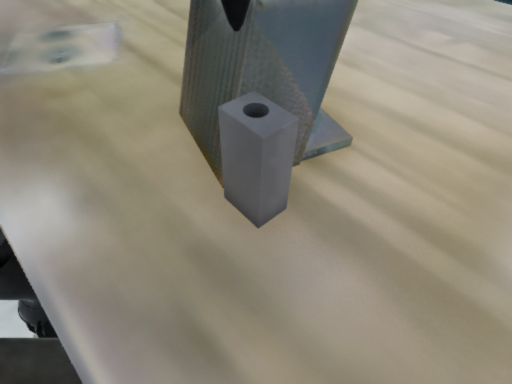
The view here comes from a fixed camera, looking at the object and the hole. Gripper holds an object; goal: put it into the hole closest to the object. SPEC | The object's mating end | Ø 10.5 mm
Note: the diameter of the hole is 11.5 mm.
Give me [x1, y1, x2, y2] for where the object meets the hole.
[170, 0, 360, 190]
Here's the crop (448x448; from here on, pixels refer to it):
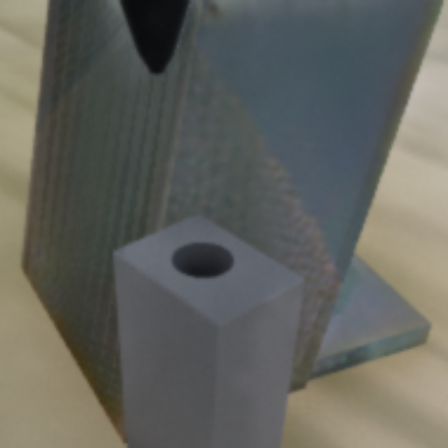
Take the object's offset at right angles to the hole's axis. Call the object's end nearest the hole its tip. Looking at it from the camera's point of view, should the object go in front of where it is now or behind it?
behind
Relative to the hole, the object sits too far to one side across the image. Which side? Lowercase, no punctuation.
left
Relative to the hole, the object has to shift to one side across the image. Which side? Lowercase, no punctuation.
right
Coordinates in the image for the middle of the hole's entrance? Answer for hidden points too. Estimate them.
(202, 259)
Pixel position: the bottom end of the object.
(157, 71)
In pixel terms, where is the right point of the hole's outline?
(234, 260)
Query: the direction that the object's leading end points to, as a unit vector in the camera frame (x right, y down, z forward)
[-0.02, 0.67, 0.74]
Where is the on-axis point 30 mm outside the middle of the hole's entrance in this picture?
(207, 93)
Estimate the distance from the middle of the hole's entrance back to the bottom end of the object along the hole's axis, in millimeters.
34 mm
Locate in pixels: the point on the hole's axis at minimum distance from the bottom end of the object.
(208, 67)
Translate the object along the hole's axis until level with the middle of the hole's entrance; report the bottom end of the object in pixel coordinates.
(160, 264)
